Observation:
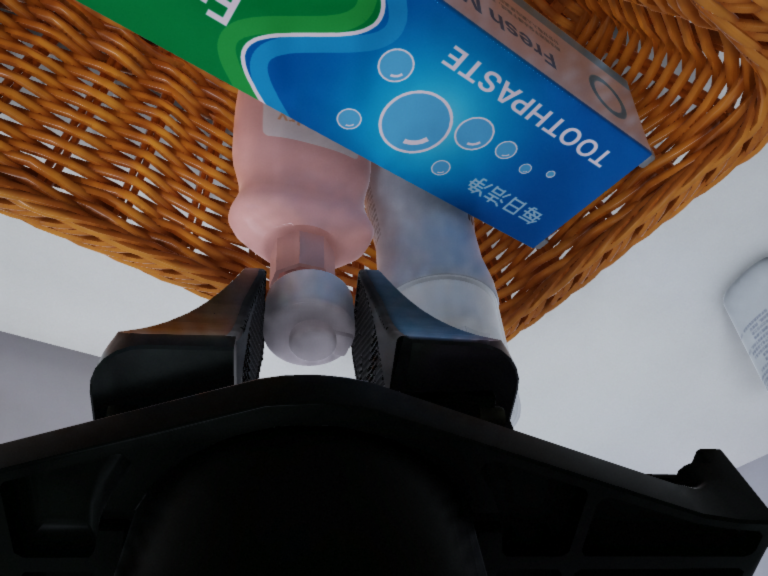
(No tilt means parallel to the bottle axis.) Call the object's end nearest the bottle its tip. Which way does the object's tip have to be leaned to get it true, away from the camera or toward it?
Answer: Toward
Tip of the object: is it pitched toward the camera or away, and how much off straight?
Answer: Away, 10°
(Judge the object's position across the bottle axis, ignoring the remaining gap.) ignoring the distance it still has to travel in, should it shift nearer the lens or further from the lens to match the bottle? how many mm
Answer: further from the lens, 4.3 mm
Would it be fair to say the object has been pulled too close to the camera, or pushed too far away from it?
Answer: pulled
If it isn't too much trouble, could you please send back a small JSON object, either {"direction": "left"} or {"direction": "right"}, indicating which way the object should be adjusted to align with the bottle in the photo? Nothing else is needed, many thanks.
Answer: {"direction": "left"}
